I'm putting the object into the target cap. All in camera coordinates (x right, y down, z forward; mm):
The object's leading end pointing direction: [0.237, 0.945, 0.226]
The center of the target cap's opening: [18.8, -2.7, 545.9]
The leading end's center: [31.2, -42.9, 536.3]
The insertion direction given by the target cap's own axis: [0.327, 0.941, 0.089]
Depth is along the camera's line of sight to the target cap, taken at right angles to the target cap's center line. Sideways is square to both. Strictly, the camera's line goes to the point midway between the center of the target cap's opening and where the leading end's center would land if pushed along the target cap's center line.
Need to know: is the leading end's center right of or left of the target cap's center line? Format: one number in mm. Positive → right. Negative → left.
25.2
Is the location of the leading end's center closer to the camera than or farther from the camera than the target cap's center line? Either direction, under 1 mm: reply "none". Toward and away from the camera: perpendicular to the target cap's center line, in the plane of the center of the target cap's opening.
Closer
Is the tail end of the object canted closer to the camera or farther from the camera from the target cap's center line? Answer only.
Closer
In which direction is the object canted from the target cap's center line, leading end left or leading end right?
Left
